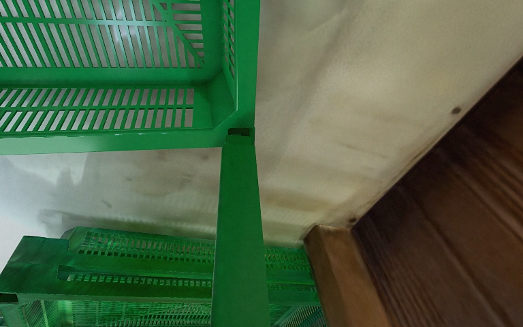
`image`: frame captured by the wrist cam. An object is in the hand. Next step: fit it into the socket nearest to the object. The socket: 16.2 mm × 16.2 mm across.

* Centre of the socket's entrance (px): [240, 138]
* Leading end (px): [237, 145]
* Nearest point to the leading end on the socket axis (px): [241, 146]
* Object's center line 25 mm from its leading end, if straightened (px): [240, 172]
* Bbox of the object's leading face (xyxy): [224, 134, 250, 156]
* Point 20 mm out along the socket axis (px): [243, 157]
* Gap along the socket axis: 9 mm
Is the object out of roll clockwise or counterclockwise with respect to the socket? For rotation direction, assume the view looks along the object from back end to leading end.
Clockwise
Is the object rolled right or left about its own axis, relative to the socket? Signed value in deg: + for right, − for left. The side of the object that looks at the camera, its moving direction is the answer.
5
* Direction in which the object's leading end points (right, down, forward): [-0.07, -0.64, 0.76]
